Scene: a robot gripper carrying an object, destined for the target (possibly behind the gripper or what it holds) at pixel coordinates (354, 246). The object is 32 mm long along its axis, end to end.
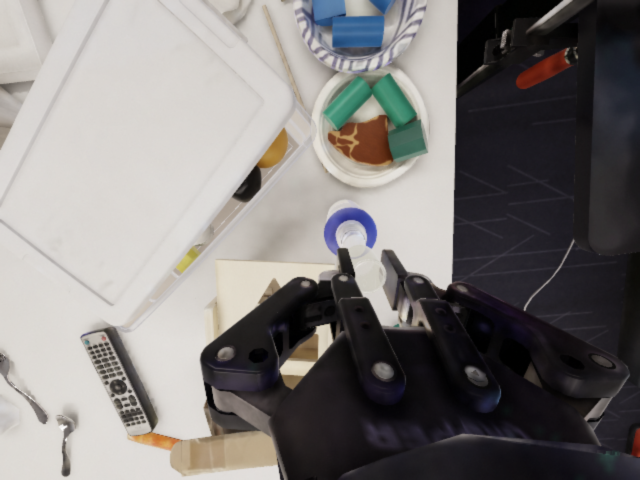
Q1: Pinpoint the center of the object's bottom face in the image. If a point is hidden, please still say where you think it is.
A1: (359, 260)
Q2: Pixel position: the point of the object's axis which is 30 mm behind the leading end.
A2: (367, 275)
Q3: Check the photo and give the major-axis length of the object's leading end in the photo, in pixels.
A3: 34 px
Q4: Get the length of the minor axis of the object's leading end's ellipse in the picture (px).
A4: 31 px
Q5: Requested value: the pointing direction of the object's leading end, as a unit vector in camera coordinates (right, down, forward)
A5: [-0.02, -0.22, 0.97]
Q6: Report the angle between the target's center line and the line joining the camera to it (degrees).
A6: 14°
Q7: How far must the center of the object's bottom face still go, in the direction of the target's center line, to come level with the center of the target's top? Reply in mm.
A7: Hard to tell from nearly end-on: probably 0 to 18 mm. A look from the side would help.
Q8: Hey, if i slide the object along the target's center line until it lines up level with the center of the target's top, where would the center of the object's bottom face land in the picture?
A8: (357, 256)
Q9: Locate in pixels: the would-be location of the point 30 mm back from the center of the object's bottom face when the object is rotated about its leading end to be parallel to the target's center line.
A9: (364, 275)
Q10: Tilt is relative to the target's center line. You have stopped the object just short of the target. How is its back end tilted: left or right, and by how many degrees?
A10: Right, 3°
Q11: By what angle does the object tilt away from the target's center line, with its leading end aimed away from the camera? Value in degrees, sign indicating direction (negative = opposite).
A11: -2
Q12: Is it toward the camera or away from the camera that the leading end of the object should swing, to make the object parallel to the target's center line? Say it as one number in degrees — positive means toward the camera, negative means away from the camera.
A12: -2
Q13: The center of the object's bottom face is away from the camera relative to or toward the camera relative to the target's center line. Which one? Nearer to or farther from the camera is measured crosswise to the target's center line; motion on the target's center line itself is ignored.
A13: away
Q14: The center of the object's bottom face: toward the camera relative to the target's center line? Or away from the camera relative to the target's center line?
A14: away
